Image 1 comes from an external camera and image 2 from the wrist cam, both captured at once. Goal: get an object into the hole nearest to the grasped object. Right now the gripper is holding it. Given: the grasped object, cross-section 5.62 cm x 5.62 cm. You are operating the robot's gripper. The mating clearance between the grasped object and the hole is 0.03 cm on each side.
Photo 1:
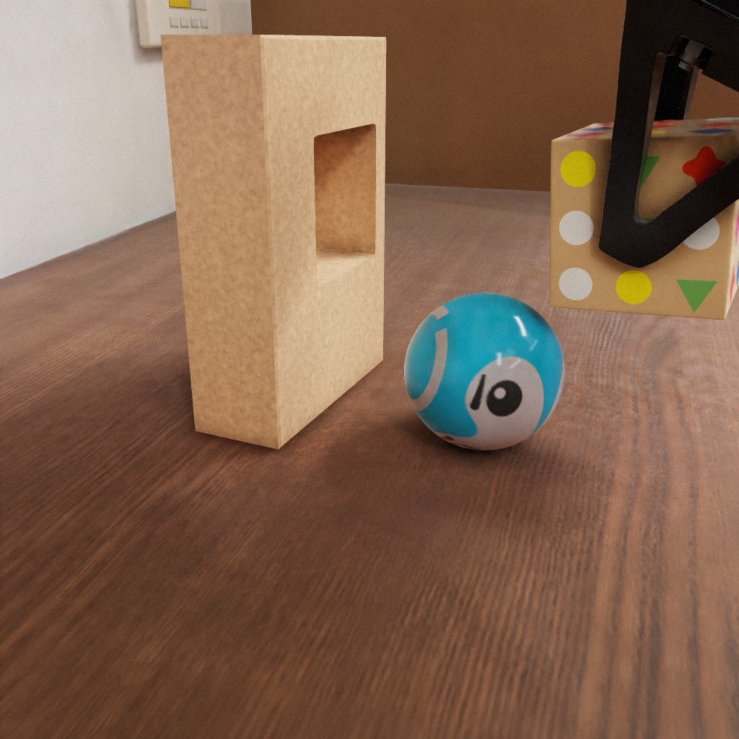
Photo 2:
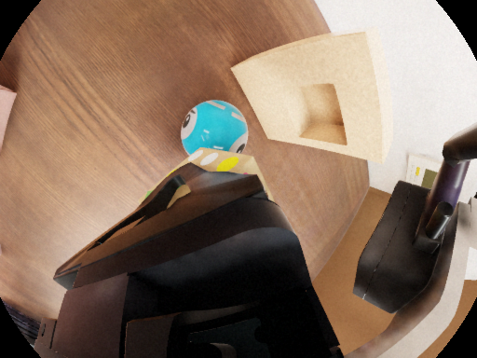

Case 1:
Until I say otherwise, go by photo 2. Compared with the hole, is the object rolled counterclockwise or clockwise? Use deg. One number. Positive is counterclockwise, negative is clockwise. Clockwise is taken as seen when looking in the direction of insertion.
1
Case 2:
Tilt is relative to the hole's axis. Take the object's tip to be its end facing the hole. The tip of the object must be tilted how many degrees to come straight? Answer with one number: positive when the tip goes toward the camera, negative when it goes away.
+6°
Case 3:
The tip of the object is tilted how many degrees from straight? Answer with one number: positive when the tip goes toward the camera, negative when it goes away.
-6°
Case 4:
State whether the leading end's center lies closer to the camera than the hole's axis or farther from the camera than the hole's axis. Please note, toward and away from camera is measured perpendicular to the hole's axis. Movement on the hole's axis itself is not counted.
Closer
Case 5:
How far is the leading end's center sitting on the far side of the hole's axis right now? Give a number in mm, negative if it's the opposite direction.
-5.4
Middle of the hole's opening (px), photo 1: [347, 202]
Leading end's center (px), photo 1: [570, 211]
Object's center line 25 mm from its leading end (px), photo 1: [643, 212]
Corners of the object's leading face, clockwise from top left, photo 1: [547, 140], [591, 123], [588, 268], [547, 308]
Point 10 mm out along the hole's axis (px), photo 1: [370, 204]
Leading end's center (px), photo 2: [242, 185]
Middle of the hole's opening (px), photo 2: [313, 114]
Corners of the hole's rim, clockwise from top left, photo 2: [277, 87], [333, 83], [347, 146], [298, 137]
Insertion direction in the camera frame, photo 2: [0.70, -0.67, 0.24]
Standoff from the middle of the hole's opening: 89.3 mm
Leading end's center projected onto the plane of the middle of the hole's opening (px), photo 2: [316, 111]
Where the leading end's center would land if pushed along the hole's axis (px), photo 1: [344, 193]
